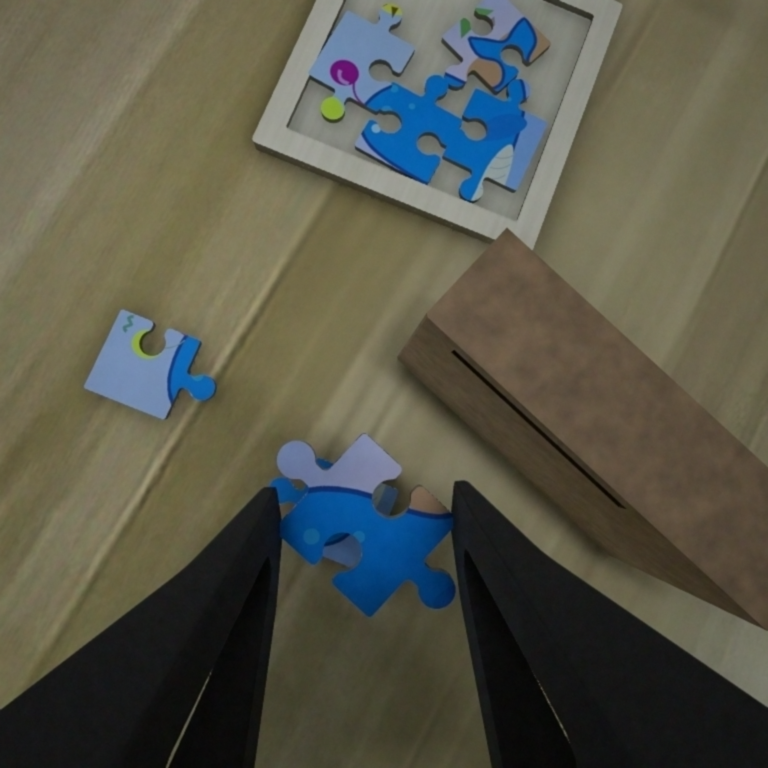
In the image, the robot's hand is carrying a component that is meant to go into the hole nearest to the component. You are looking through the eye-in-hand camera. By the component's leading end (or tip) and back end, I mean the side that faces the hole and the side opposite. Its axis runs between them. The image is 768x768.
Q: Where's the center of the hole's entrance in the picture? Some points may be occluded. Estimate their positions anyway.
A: (537, 429)
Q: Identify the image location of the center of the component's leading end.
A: (411, 475)
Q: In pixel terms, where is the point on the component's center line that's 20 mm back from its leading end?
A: (352, 539)
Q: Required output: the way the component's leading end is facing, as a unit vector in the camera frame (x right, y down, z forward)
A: [0.68, -0.73, 0.03]
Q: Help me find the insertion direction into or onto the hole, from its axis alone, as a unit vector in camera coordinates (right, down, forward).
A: [0.68, -0.73, 0.12]
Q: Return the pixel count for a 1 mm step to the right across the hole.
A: 4.5
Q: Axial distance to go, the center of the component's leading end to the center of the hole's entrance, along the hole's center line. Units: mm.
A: 28 mm
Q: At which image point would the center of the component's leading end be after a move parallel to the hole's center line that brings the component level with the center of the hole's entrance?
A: (489, 388)
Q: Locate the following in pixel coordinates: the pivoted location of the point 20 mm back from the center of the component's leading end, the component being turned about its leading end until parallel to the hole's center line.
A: (352, 541)
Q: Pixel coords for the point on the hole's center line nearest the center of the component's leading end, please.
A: (459, 519)
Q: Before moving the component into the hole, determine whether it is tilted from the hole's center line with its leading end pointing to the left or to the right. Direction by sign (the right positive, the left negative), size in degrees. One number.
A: 1
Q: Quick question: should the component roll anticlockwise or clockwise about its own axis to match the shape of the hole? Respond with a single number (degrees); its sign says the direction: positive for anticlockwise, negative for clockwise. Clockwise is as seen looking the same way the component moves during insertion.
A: 2
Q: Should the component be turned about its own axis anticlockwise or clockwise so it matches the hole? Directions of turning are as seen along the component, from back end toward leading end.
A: Anticlockwise
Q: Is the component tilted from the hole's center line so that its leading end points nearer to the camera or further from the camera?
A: Nearer
